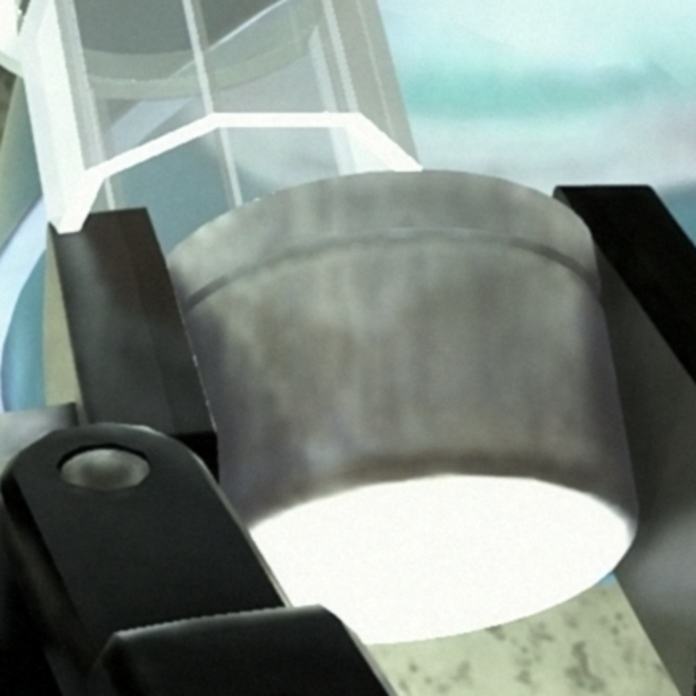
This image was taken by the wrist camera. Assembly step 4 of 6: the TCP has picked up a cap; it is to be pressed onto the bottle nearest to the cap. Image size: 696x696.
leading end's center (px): [368, 276]
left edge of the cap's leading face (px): [146, 309]
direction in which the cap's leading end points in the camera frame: [-0.08, -0.87, 0.49]
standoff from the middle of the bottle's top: 5.6 mm
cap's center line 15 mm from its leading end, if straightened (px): [415, 469]
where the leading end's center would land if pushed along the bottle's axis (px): [351, 209]

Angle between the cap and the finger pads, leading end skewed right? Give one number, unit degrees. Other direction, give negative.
1

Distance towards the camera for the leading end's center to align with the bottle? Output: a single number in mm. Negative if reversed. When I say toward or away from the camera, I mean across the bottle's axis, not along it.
3.8

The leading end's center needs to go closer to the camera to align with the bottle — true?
yes

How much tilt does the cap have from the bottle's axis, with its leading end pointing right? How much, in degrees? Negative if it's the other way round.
5

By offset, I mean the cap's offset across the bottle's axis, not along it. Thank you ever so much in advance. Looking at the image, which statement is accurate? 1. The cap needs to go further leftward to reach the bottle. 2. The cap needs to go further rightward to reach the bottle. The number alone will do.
1
